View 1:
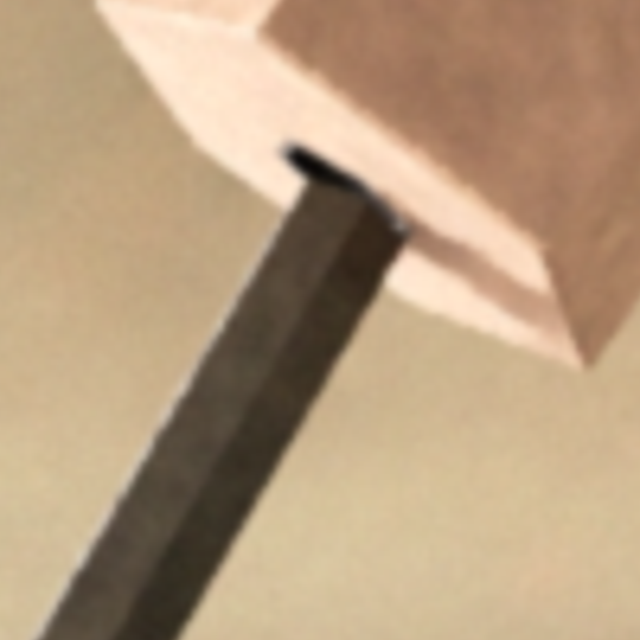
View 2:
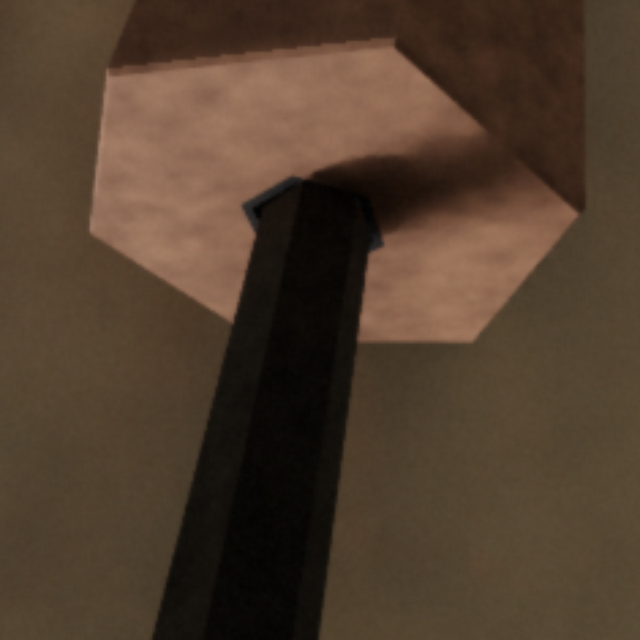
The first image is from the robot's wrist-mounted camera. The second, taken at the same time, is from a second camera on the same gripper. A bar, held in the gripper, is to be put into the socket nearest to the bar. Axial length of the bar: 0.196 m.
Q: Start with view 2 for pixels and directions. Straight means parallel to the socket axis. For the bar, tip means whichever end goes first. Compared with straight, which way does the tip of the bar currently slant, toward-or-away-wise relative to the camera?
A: Away from the camera

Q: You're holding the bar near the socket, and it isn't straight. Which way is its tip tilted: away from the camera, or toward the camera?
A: away

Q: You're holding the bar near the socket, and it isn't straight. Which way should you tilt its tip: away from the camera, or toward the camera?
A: toward

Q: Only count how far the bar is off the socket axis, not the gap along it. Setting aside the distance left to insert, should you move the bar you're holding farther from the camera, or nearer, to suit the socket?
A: Farther

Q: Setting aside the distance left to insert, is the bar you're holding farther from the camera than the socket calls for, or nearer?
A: Nearer
